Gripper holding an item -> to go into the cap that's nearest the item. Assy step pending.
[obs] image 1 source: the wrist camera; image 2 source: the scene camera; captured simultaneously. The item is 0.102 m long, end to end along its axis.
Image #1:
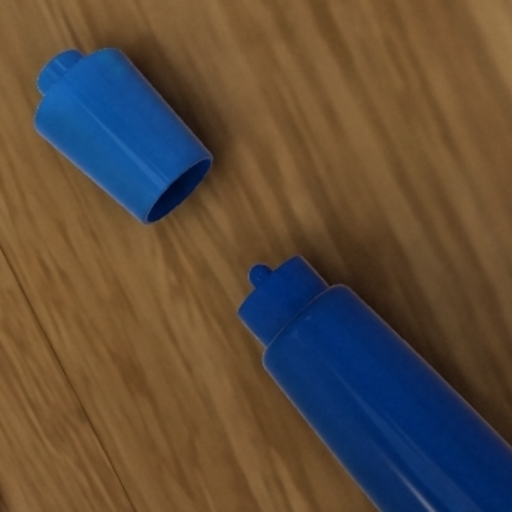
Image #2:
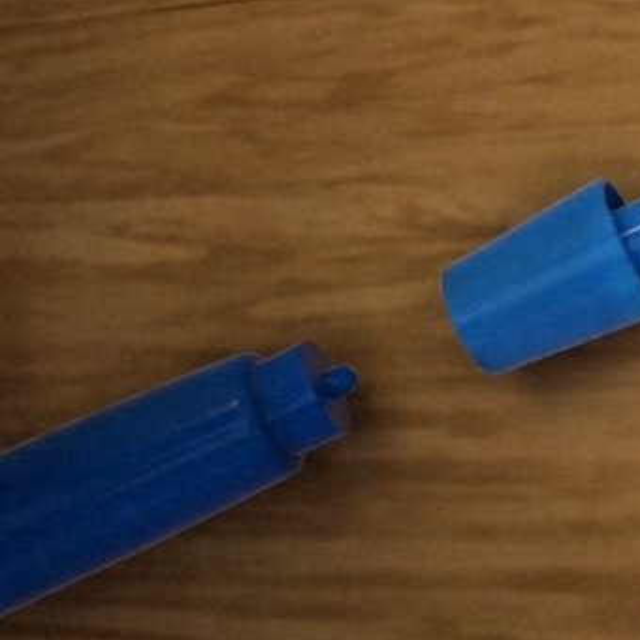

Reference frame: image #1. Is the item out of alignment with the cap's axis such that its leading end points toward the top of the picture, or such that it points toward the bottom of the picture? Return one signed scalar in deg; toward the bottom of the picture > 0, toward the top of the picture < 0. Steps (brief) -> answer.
Leading end at [252, 266]
30 mm back along its center line: [405, 434]
If it were straight, that would be at [409, 423]
The difference has a component of 10.4 px toward the bottom of the picture
At about 7.59 px/mm, that's 10.4 / 7.59 = 1.4 mm
Its tail end leans asin(1.4 / 30) = 3° that way, so its leading end points toward the top of the picture
=> -3
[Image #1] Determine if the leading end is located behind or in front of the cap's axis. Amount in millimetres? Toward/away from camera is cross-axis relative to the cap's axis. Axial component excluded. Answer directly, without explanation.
0.0 mm
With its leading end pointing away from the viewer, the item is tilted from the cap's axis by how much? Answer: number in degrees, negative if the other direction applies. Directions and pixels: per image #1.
8
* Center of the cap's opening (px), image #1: [179, 190]
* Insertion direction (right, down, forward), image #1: [-0.71, -0.68, 0.19]
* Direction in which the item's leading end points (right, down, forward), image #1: [-0.66, -0.67, 0.33]
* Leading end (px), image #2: [356, 373]
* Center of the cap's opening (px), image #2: [470, 321]
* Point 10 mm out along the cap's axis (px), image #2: [397, 356]
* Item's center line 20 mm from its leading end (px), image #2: [201, 443]
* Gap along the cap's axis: 15.5 mm
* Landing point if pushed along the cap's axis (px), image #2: [469, 319]
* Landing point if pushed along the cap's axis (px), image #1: [177, 192]
